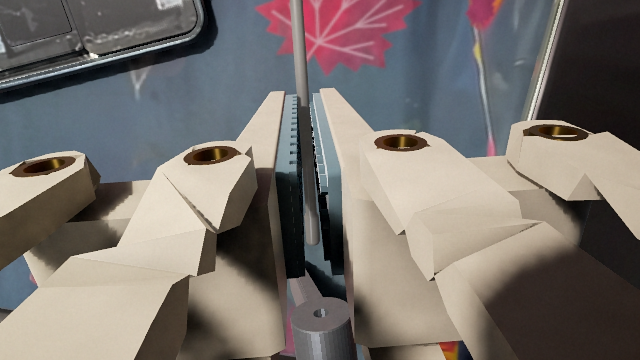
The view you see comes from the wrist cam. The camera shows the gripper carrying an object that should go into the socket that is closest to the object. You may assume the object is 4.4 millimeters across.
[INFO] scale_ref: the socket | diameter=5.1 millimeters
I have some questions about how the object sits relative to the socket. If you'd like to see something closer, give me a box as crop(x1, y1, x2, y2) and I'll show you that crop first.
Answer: crop(210, 110, 460, 360)
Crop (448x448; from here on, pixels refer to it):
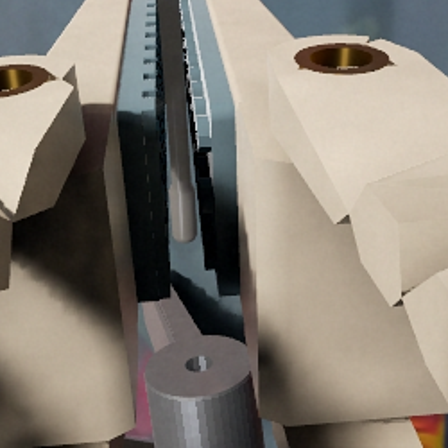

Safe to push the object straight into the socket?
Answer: No. Swing the object's back end 3° to the left and 5° further from the camera, pivoting on its leading end. Move the object 1 mm to the left. Then push it straight in.

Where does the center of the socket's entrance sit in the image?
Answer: (199, 363)

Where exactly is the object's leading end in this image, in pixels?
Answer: (185, 238)

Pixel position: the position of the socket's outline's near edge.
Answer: (200, 371)

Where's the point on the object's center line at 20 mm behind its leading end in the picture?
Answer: (177, 126)

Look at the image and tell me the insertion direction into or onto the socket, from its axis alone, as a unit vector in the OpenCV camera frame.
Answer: [0.12, 0.97, 0.20]

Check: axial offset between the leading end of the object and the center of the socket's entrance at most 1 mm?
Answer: No

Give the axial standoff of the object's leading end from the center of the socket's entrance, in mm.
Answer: 24

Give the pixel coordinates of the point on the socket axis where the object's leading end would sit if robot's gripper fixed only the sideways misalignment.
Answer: (182, 238)

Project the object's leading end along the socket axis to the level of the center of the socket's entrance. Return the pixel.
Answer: (202, 363)

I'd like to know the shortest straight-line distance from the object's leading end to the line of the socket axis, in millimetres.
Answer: 1
